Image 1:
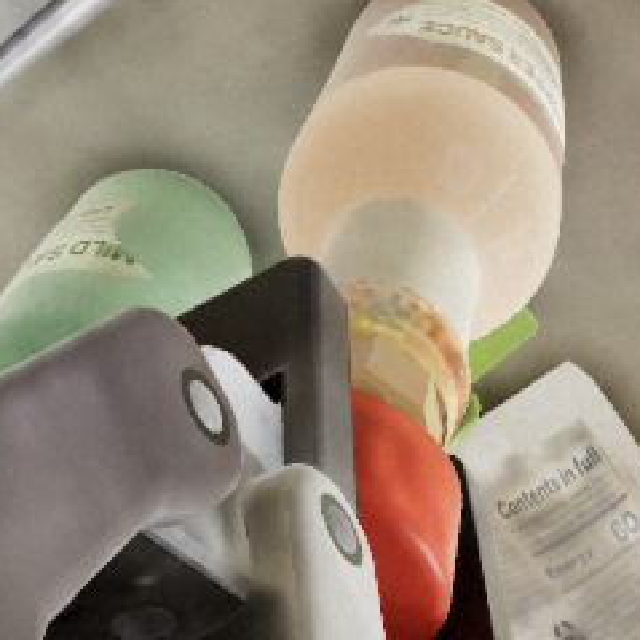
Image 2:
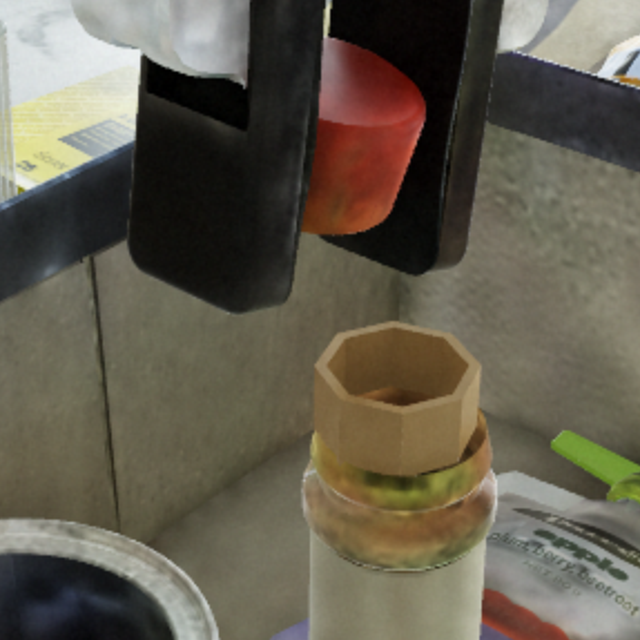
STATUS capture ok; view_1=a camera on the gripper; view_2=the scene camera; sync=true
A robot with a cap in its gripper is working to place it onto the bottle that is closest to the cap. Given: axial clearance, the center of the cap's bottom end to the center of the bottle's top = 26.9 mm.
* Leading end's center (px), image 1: x=336, y=470
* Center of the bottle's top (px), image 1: x=348, y=445
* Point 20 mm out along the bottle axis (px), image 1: x=321, y=538
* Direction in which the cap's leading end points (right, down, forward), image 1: [0.29, -0.48, 0.83]
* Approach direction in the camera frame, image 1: [0.24, -0.25, 0.94]
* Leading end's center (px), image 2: x=297, y=177
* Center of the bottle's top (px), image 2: x=397, y=366
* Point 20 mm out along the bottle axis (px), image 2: x=403, y=228
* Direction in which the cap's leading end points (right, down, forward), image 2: [-0.28, 0.81, 0.52]
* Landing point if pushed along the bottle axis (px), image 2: x=296, y=365
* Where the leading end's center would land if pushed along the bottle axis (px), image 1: x=371, y=352
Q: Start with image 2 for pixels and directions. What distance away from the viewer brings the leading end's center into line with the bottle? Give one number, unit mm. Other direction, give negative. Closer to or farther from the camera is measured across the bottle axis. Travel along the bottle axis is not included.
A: +0.5
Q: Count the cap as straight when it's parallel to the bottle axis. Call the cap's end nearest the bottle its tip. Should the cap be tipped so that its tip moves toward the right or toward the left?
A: Its tip should move toward the right.
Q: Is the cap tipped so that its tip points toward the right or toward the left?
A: Its tip points toward the left.
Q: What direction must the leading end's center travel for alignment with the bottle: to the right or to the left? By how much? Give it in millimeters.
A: 12.9 mm right
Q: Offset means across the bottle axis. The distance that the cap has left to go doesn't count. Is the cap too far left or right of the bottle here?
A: left
